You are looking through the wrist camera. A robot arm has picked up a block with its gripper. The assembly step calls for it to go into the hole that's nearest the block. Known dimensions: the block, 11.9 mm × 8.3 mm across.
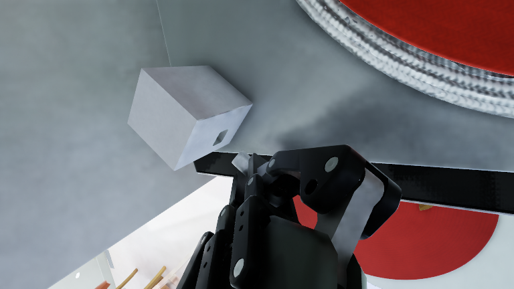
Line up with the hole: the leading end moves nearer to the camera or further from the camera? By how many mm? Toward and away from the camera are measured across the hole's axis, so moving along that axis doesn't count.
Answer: Can't tell exactly from this view: probably between 9 mm nearer and 2 mm further. I'd look again from closer, or from another side.
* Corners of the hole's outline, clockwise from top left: (219, 132), (229, 128), (221, 142), (211, 146)
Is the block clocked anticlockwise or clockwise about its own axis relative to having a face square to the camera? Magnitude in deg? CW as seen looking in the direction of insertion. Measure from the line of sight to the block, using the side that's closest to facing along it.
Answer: Can't tell exactly from this view: somewhere between 18.0° anticlockwise and 48.0° anticlockwise. I'd look again from closer, or from another side.
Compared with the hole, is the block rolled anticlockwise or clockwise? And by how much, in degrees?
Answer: Unclear from this view: somewhere between 32.0° clockwise and 2.0° clockwise. A closer look or another angle would help.
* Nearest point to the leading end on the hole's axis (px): (238, 154)
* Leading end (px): (237, 156)
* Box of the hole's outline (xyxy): [211, 128, 229, 146]
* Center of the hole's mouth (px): (220, 137)
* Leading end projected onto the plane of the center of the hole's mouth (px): (219, 139)
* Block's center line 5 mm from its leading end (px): (241, 160)
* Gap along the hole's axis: 19 mm
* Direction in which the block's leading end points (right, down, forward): [-0.73, -0.67, 0.17]
